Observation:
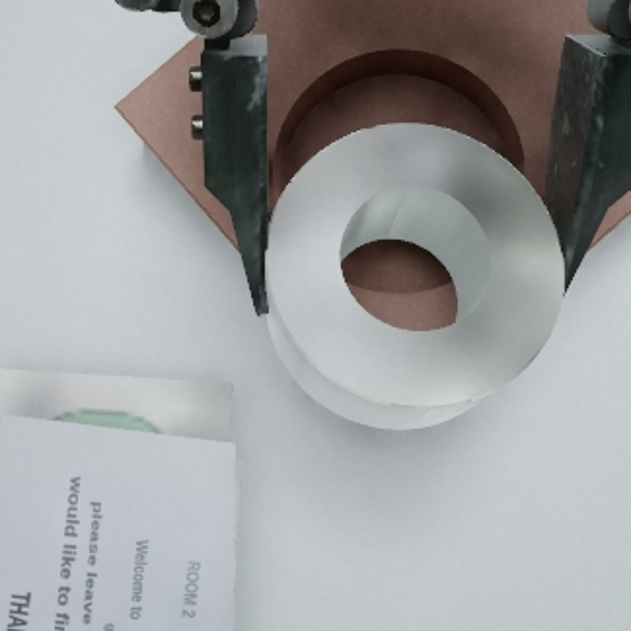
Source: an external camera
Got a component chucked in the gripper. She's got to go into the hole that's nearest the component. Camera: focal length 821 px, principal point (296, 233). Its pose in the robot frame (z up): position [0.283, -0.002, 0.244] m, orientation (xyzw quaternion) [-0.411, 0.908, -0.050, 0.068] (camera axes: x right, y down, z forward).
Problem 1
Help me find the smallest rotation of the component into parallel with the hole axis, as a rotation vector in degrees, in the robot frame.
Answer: [-13, -5, 0]
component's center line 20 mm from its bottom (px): (406, 274)
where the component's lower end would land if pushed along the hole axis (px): (392, 301)
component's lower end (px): (393, 299)
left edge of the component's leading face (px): (265, 296)
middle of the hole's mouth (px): (397, 168)
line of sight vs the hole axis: 13 degrees
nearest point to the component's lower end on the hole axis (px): (398, 161)
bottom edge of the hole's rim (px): (399, 294)

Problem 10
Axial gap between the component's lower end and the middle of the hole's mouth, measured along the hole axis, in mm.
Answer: Hard to tell when looking along the axis: probably 0 to 14 mm. A side view would settle it.

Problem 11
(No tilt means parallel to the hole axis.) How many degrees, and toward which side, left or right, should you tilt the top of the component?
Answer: 6 degrees, left

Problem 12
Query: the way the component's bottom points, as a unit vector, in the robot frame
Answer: [-0.08, 0.22, -0.97]

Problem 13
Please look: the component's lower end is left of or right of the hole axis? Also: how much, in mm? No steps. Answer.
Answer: 1.8 mm left

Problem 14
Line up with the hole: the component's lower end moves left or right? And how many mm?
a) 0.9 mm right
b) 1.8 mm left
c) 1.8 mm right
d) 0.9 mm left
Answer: c
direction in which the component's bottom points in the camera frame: [-0.03, 0.35, 0.94]

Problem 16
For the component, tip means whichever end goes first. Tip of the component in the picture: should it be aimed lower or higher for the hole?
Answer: higher

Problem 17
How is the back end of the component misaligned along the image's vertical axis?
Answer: Tilted up

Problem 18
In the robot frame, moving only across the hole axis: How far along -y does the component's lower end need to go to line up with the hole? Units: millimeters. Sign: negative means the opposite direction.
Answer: 24.1

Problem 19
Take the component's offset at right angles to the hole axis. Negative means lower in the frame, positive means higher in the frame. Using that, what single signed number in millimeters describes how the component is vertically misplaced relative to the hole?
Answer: -34.7 mm
